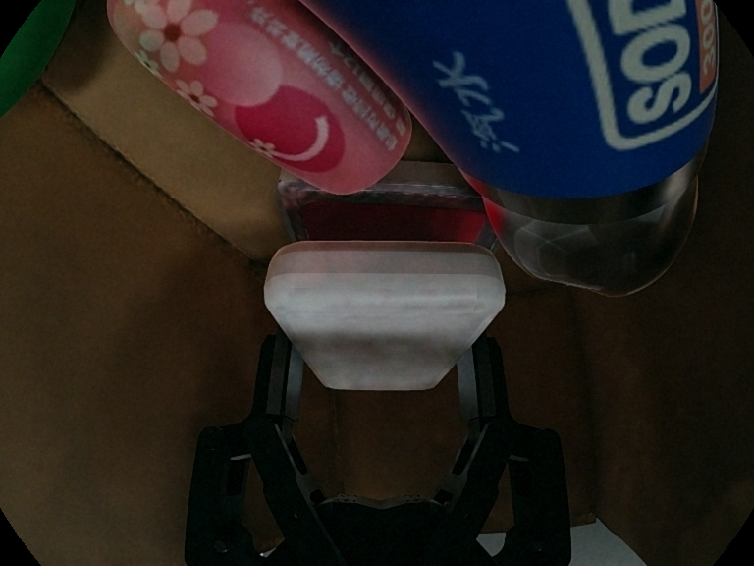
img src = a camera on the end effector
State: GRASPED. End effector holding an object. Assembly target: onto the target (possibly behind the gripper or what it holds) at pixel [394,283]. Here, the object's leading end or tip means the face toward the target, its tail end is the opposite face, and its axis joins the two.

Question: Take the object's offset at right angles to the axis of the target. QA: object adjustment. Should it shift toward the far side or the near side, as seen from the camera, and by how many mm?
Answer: Far side, 12.3 mm

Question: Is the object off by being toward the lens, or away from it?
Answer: Toward the lens, 12.3 mm.

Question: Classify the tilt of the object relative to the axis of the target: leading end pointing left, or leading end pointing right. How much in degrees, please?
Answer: 0°

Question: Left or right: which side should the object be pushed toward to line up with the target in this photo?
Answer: right

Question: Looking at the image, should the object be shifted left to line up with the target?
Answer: No

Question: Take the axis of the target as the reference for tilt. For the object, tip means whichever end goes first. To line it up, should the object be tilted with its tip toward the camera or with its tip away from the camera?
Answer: Tilt it 5° with its tip toward the camera.

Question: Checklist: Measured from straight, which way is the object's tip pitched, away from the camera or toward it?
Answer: The tip is pitched 5° away from the camera.

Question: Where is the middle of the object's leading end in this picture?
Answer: (381, 317)

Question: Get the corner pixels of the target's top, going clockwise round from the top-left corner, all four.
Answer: (271, 190), (533, 199), (449, 325), (325, 324)

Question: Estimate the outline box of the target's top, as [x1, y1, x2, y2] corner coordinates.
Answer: [271, 190, 533, 325]

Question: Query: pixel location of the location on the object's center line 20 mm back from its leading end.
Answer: (380, 364)

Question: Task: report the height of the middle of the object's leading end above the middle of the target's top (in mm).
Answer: 21.8 mm

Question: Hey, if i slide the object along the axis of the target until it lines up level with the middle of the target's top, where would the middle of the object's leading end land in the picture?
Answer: (381, 271)
